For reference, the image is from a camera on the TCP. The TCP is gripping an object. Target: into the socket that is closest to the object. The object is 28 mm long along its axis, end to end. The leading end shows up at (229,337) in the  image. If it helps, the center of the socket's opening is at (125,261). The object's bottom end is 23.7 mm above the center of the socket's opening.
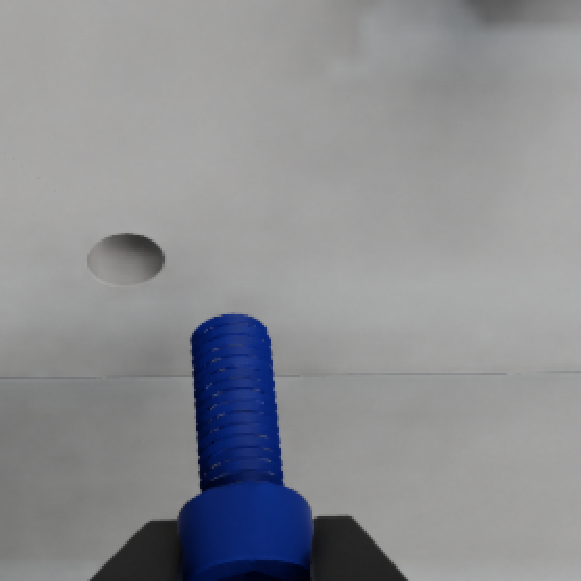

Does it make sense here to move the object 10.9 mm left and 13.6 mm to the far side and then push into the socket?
No. Swing the object's back end 4.5 deg to the near side, pivoting on its leading end. Then make that move, and guide it straight in.
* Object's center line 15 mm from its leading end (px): (240,465)
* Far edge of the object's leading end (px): (230,359)
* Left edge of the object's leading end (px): (189,339)
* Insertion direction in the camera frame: [-0.01, -0.81, 0.59]
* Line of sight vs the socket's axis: 47.6 deg
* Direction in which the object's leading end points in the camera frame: [-0.02, -0.85, 0.52]
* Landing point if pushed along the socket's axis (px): (215,172)
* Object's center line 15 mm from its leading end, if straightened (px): (240,458)
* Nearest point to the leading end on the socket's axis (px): (131,422)
